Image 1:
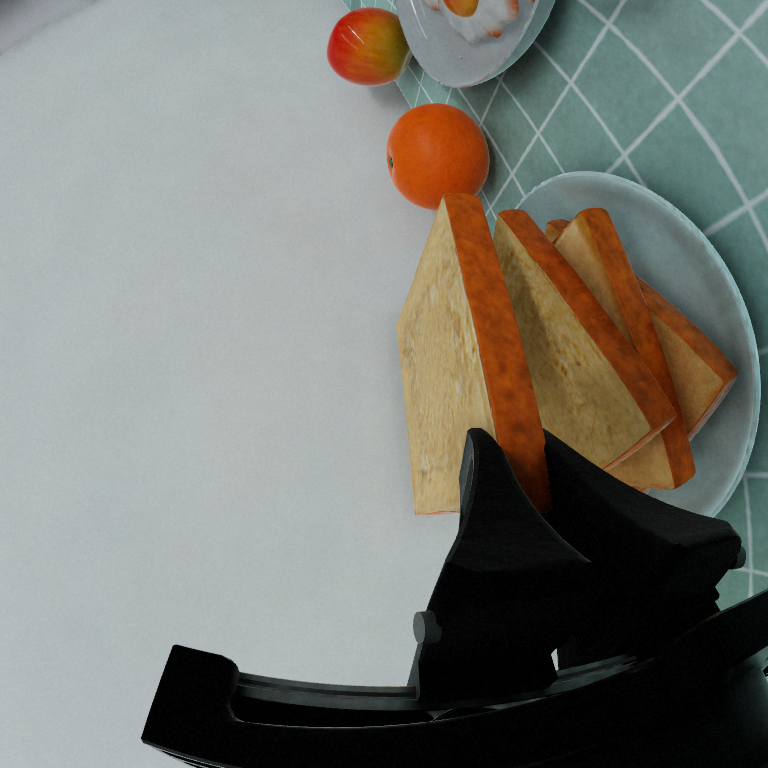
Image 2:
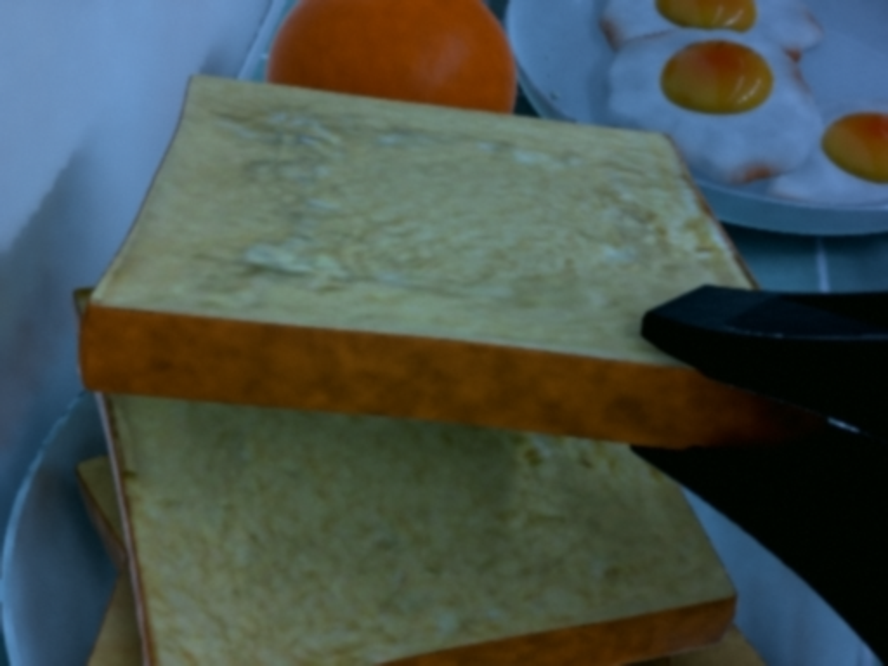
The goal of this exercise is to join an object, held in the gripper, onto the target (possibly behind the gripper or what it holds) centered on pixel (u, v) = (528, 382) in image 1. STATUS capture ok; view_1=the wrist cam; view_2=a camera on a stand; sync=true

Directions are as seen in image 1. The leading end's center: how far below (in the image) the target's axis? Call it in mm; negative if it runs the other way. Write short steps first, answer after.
Leading end at (462, 380), target at (528, 382)
Gap along the axis ≈ 34.9 mm
Pushed straight on, it lands at (528, 359)
Its miss has a component of 21.6 px toward the top of the picture
Scale that way ≈ 2.11 px/mm
Offset = 21.6 / 2.11 = 10.2 mm
Final answer: -10.2

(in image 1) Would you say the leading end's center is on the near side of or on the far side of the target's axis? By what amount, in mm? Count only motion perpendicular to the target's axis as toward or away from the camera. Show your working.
Image 1: leading end at (462, 380), target at (528, 382)
Image 2: leading end at (439, 273), target at (386, 430)
Let g be the gap along the axis, d the offset away from image 1's camera, and s the offset downward in image 1
s ≈ -10.2 mm
In image 1 it looks 27.0 mm out along the axis: 0.87 g + 0.5 d + 0.02 s = 27.0
In image 2 it looks 7.8 mm across the axis (right is positive): -0.99 d - 0.14 s = 7.8
Solving: g = 35.0 mm, d = -6.4 mm
Final answer: 6.4 mm to the near side

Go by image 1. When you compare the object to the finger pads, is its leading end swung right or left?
Right

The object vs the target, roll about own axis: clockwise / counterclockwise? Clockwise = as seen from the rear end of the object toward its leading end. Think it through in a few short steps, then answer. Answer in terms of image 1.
Across its leading end, its midline runs from (443, 272) to (480, 511)
Matched to the target, that would run from (436, 290) to (494, 506)
So it's rolled about 15° clockwise
Final answer: Clockwise

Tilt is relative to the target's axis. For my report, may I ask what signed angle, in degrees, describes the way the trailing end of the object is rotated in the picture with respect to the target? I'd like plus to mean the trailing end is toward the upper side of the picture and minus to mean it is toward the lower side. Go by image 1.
+14°

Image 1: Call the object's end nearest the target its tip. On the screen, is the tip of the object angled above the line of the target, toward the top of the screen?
No

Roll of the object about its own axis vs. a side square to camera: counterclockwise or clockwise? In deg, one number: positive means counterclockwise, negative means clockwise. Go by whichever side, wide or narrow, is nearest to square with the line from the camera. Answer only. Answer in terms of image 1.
18
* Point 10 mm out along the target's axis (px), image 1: (511, 388)
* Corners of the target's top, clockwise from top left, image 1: (496, 212), (661, 428), (540, 516), (461, 361)
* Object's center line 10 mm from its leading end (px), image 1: (441, 381)
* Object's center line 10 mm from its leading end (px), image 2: (447, 226)
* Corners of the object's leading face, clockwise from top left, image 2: (174, 132), (673, 195), (808, 467), (82, 392)
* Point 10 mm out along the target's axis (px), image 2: (389, 395)
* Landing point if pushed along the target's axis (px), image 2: (426, 401)

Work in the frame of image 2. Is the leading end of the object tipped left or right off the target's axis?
Left

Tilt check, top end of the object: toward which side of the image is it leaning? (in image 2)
Right

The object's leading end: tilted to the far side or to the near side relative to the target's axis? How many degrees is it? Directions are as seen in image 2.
14° to the near side

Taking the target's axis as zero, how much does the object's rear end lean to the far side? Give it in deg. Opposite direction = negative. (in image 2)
14
